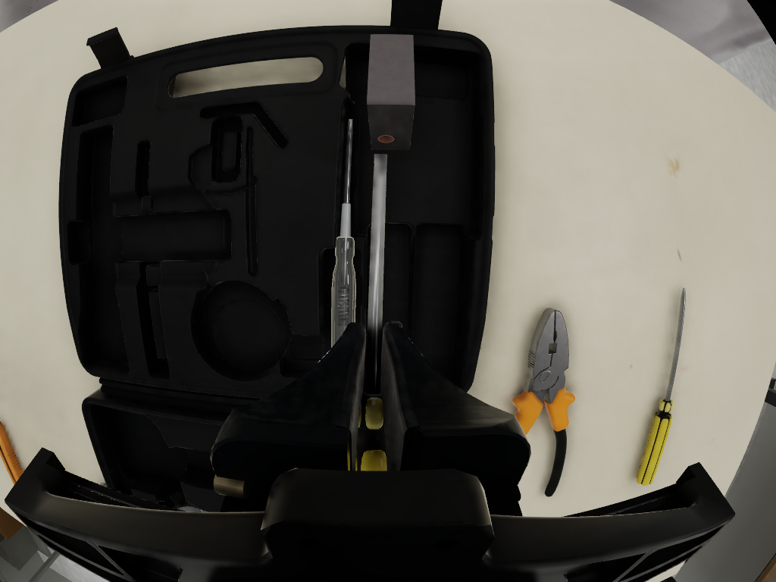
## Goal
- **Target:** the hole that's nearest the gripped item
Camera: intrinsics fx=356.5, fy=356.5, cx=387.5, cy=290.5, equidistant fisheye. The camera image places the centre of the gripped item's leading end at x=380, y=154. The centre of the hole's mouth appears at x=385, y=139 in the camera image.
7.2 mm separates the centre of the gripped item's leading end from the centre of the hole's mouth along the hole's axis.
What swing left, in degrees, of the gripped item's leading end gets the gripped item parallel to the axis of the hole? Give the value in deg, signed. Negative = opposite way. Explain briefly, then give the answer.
Leading end at x=380, y=154
50 mm back along its center line: x=376, y=279
If it were straight, that would be at x=378, y=280
The difference has a component of 1.9 px left
At about 2.8 px/mm, that's 1.9 / 2.8 = 0.7 mm
Its rear end leans asin(0.7 / 50) = 1° that way, so its leading end points right
=> 1

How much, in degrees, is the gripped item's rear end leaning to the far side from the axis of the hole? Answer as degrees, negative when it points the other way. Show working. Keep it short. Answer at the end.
If it were straight, the gripped item would be seen about 63° from end-on
It's seen about 60° from end-on
Its rear end leans 63 - 60 = 3° to the near side, so its leading end points to the far side
=> -3

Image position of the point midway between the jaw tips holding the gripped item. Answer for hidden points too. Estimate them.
x=374, y=345

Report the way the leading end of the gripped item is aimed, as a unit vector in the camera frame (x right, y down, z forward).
[0.03, -0.99, 0.15]

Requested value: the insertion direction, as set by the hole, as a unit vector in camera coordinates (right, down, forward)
[0.01, -1.00, 0.09]

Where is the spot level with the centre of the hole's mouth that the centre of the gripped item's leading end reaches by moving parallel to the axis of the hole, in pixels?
x=381, y=139
